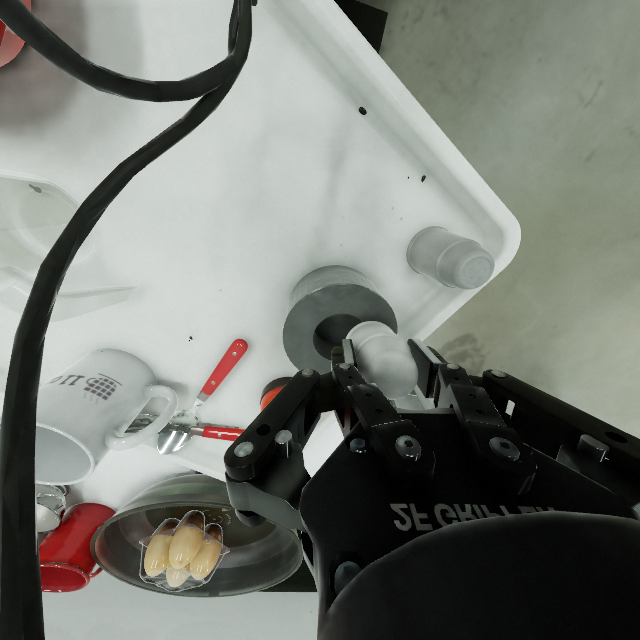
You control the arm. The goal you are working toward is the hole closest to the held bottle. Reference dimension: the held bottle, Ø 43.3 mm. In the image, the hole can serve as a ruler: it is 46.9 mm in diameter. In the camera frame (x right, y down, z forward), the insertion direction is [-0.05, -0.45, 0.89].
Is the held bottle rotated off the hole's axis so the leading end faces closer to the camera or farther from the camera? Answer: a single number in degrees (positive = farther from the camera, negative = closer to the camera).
+21

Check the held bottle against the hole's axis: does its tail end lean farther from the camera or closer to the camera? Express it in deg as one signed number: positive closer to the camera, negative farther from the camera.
+21

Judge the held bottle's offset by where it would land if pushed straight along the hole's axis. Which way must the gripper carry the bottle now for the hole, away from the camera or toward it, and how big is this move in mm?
Toward the camera, 8.8 mm.

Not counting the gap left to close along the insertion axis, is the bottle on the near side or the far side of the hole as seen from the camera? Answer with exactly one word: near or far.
far

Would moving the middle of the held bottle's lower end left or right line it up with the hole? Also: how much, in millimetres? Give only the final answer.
21.4 mm left

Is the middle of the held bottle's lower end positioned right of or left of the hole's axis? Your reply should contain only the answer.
right
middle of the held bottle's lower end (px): (370, 347)
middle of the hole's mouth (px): (340, 338)
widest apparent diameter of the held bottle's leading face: 54 px
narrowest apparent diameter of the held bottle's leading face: 52 px
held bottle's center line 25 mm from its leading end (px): (376, 355)
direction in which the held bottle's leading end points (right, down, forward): [0.03, -0.11, 0.99]
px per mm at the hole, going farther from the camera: 1.0
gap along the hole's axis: 12.2 mm
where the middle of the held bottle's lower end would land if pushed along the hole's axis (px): (367, 339)
